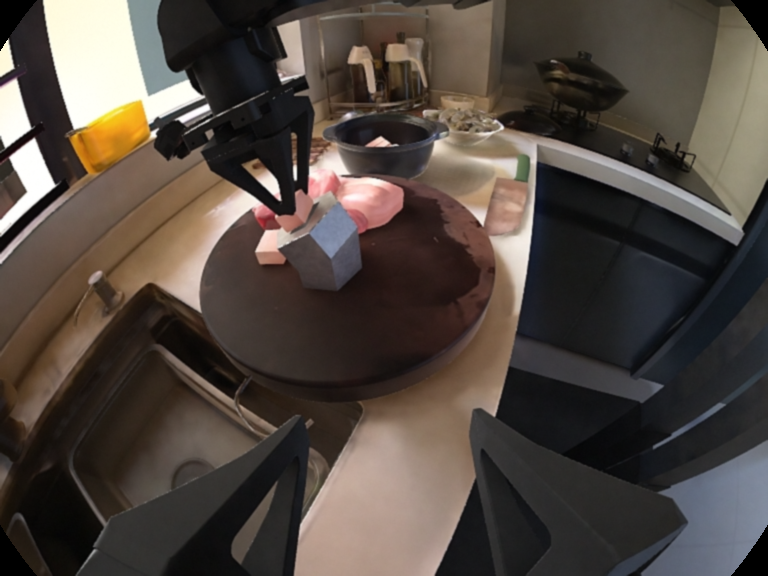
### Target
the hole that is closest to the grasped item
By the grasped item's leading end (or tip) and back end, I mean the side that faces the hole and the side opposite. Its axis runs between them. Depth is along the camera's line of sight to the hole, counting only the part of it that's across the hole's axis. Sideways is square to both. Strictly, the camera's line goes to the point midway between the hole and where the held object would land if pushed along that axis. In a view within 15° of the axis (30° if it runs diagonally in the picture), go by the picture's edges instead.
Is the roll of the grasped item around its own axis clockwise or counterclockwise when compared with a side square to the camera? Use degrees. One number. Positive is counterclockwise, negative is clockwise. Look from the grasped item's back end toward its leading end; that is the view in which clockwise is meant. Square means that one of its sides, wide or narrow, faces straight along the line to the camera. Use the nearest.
-30

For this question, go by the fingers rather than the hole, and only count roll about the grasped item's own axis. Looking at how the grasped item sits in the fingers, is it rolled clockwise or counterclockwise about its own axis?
counterclockwise

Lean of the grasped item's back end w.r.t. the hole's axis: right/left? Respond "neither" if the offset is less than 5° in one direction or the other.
neither
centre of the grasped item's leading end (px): (301, 217)
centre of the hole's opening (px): (304, 217)
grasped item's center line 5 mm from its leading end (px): (297, 213)
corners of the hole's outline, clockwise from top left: (303, 209), (320, 200), (306, 226), (288, 235)
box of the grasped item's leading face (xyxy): [287, 202, 314, 234]
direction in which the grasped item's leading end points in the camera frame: [0.49, 0.64, 0.59]
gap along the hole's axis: 2.1 mm
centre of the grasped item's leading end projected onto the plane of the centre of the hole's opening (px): (302, 219)
